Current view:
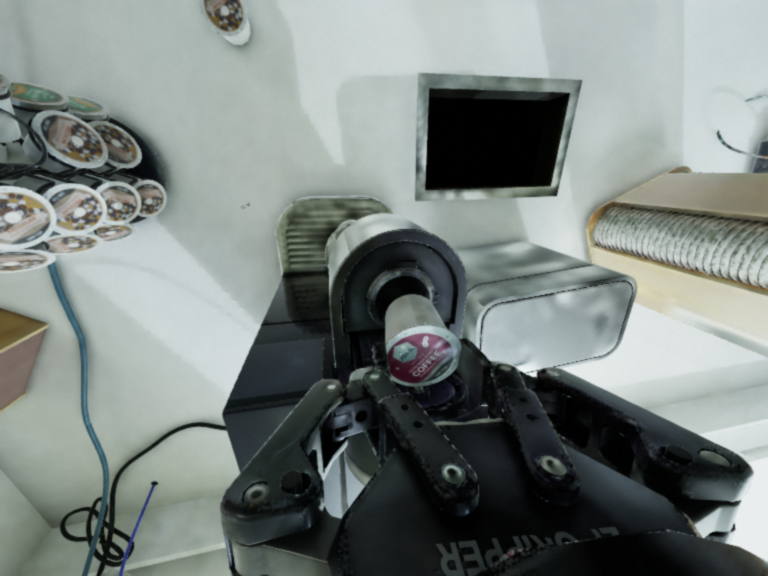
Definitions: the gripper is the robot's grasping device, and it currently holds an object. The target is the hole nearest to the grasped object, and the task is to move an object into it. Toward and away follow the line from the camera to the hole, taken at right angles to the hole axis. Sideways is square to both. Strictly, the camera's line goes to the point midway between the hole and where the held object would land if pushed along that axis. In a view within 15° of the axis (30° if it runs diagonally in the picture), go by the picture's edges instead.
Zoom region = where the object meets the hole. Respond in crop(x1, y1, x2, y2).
crop(330, 230, 480, 380)
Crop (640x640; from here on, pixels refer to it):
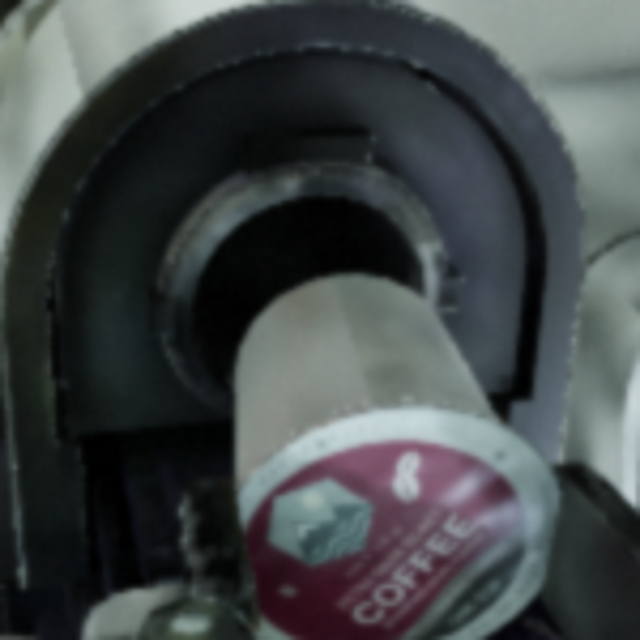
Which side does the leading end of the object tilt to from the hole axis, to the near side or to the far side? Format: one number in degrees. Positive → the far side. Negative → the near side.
-3
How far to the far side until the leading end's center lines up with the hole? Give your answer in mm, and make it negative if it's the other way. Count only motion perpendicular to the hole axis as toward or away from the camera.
0.1
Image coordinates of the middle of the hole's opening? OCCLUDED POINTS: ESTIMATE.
(310, 307)
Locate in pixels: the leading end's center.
(341, 363)
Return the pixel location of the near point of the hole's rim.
(255, 213)
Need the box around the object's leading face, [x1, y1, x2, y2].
[235, 272, 447, 446]
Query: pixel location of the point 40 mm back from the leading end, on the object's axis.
(385, 524)
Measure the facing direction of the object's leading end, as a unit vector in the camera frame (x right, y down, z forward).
[-0.08, -0.50, 0.86]
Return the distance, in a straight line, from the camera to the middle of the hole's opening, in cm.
22.4 cm
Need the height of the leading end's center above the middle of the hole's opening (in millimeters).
22.7 mm
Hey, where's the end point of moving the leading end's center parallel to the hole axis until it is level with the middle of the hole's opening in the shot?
(309, 307)
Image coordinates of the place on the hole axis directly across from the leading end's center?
(342, 363)
